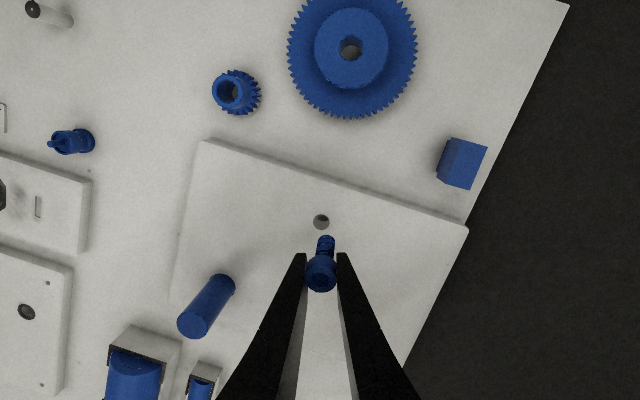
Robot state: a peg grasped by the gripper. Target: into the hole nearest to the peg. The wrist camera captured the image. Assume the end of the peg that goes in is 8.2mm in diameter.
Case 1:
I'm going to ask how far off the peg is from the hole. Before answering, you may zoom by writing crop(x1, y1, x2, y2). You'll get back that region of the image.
crop(290, 200, 390, 300)
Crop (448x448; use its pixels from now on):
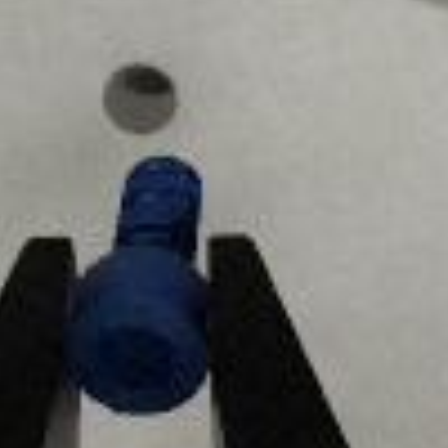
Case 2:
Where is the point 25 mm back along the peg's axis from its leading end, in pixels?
[141, 330]
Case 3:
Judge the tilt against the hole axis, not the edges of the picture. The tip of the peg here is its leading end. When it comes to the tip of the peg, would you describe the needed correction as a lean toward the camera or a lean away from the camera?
Away
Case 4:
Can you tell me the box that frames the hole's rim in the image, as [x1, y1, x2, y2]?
[103, 64, 176, 134]
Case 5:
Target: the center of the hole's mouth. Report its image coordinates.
[140, 99]
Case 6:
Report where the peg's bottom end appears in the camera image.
[163, 185]
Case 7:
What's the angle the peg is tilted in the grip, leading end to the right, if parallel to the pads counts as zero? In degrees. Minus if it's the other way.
4
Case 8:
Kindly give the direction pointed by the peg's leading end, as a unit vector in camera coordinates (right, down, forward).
[0.10, -0.39, 0.92]
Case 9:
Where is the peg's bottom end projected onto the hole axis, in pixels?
[119, 176]
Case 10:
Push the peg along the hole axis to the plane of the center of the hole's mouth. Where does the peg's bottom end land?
[178, 107]
